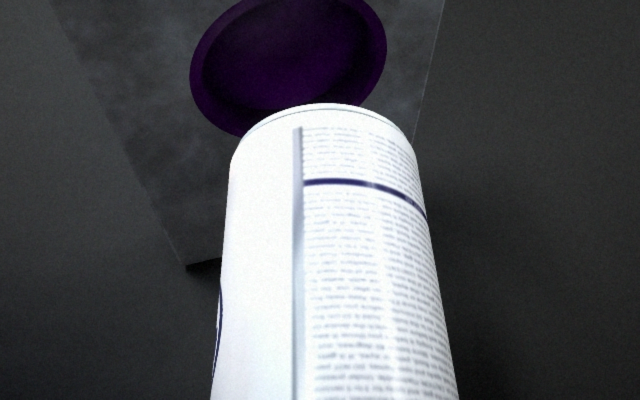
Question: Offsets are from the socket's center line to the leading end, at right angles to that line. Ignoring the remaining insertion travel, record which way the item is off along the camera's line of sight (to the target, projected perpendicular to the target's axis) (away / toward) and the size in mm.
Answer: Away, 6.5 mm
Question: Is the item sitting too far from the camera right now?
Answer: Yes
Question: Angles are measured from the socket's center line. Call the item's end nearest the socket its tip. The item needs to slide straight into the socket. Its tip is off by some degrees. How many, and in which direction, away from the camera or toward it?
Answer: 4 degrees, away from the camera.
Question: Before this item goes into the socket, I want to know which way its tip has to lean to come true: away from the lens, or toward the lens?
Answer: Toward the lens
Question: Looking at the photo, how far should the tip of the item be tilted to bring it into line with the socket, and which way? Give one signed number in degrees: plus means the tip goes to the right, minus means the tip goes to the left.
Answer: -13°
